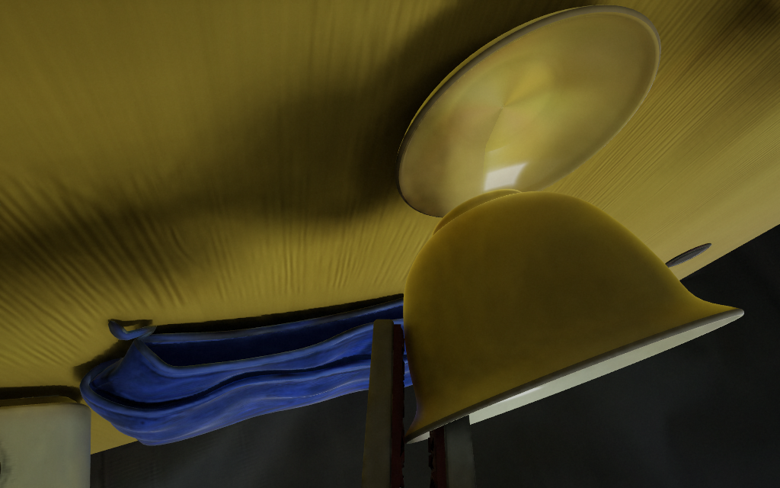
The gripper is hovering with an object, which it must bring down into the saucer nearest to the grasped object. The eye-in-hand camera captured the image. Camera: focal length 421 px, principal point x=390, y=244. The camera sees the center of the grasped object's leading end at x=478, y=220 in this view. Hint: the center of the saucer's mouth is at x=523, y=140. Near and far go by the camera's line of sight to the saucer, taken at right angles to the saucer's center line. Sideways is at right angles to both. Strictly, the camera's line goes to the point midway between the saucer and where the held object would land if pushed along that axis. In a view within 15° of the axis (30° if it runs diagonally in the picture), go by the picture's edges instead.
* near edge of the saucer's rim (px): x=491, y=56
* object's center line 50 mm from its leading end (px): x=551, y=366
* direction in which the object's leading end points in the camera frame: [-0.31, -0.84, 0.45]
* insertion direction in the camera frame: [-0.32, -0.84, 0.44]
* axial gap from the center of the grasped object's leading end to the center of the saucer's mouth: 23.6 mm
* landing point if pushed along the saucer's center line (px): x=451, y=166
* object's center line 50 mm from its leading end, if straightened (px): x=552, y=366
